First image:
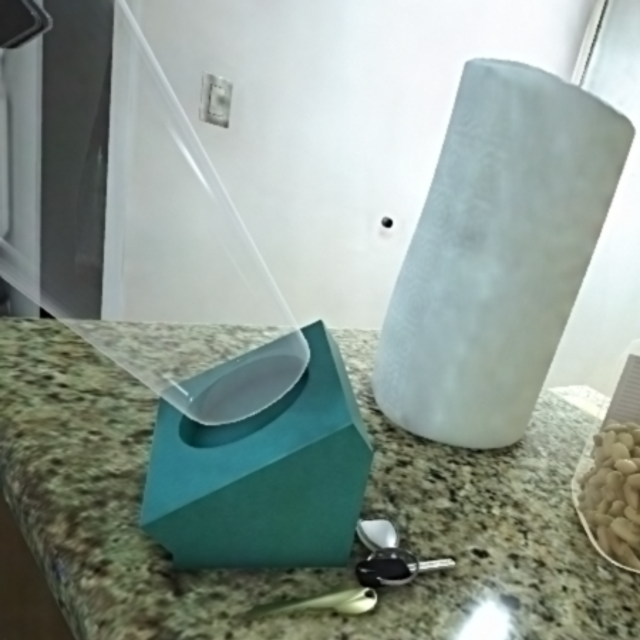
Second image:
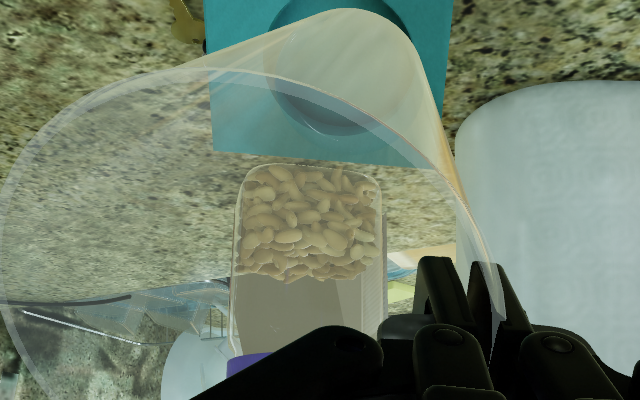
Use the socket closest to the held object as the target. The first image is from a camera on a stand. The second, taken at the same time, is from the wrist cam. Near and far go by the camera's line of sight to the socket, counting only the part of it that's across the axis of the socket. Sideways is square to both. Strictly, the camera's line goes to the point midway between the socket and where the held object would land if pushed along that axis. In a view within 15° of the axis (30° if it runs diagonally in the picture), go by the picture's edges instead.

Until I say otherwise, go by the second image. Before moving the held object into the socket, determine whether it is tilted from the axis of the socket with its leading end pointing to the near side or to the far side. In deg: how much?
1 degree to the far side

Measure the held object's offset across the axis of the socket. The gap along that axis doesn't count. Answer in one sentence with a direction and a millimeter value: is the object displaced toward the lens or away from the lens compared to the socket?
It is displaced 3.5 mm away from the lens.
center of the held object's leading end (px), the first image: [253, 382]
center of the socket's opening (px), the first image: [245, 397]
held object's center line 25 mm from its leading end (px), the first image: [223, 346]
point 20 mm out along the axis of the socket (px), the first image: [220, 368]
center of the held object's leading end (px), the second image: [349, 80]
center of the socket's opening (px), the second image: [337, 64]
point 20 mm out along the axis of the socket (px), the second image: [330, 78]
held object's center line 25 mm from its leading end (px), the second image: [342, 98]
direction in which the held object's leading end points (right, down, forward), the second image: [0.17, -0.44, 0.88]
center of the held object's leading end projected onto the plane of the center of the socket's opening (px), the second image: [350, 79]
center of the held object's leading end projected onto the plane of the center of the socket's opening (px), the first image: [256, 386]

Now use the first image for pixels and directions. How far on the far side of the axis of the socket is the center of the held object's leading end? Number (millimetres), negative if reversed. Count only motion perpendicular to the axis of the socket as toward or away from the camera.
4.1

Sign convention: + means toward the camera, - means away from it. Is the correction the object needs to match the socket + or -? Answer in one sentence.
The correction is +.
